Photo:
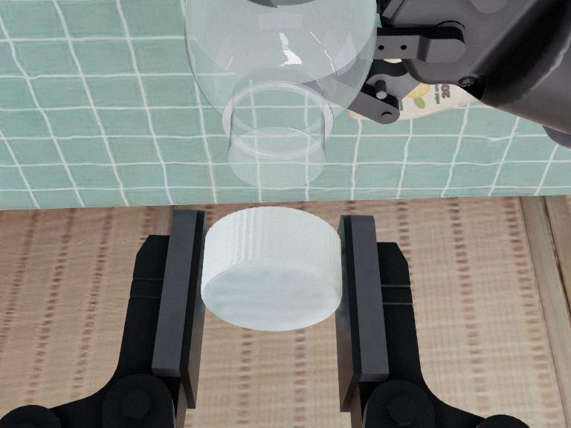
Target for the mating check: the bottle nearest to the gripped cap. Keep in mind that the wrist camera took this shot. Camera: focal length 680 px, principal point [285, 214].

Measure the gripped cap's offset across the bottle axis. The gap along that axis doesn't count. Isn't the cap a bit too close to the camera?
Yes
